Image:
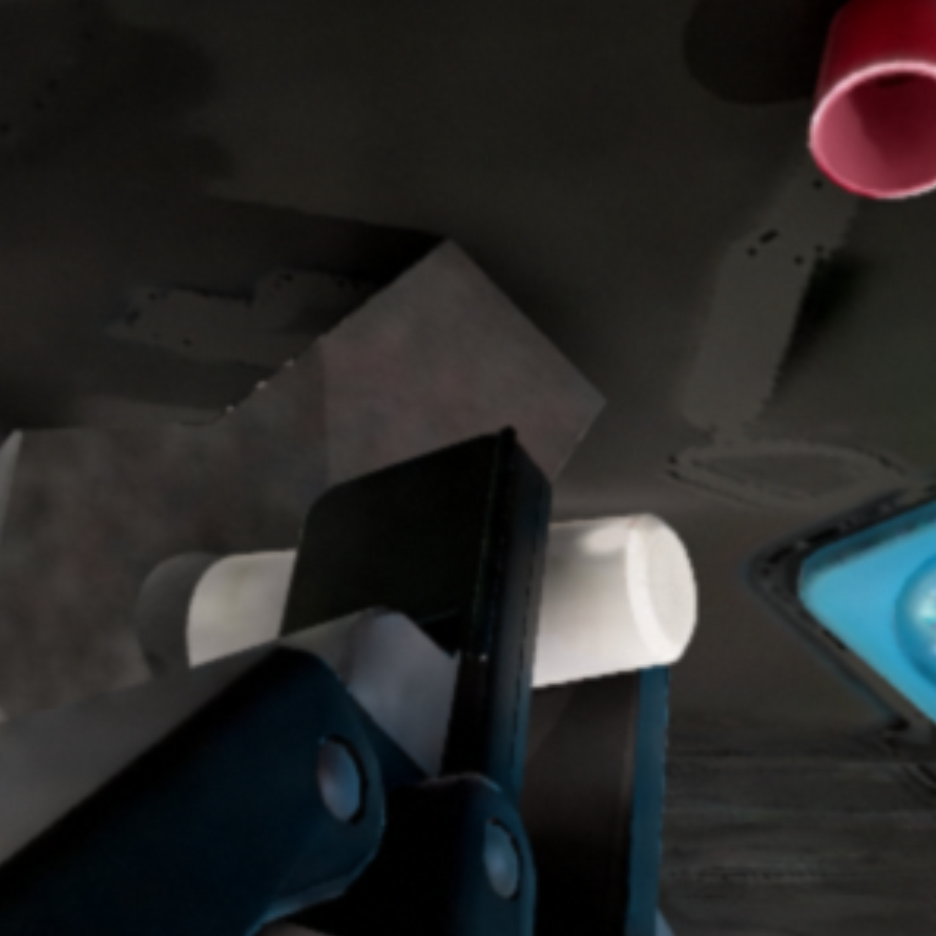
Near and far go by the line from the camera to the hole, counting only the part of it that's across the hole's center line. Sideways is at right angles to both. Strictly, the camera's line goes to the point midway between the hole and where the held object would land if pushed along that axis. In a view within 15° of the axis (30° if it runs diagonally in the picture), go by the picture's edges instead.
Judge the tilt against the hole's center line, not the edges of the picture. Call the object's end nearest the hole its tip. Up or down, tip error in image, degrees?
Up 25.0°

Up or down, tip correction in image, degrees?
Down 25.0°

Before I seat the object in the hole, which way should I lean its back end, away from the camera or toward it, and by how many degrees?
Toward the camera, by 4.9 degrees.

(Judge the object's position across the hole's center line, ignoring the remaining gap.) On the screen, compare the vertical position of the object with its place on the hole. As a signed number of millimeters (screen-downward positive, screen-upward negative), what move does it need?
-1.2 mm

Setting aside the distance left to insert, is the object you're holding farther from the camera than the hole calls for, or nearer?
Nearer

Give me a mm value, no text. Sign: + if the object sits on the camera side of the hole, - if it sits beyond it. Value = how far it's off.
2.6

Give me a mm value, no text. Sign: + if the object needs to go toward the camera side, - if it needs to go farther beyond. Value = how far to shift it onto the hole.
-2.6
